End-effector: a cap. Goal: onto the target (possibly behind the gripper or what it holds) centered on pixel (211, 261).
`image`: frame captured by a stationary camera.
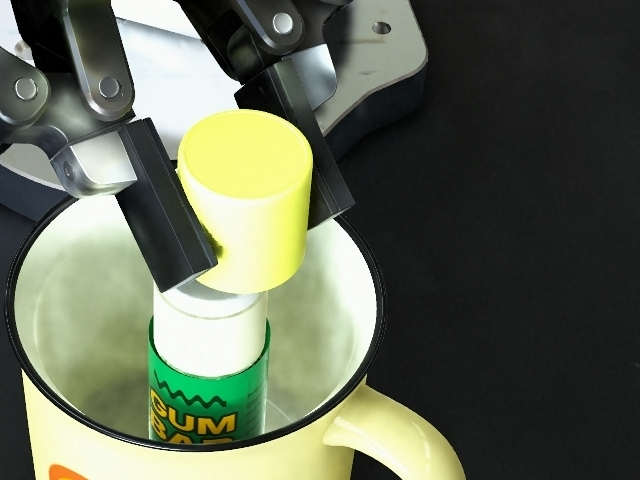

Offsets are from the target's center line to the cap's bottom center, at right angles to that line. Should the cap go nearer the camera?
Yes
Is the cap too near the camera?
No
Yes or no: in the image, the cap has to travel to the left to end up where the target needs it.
Yes
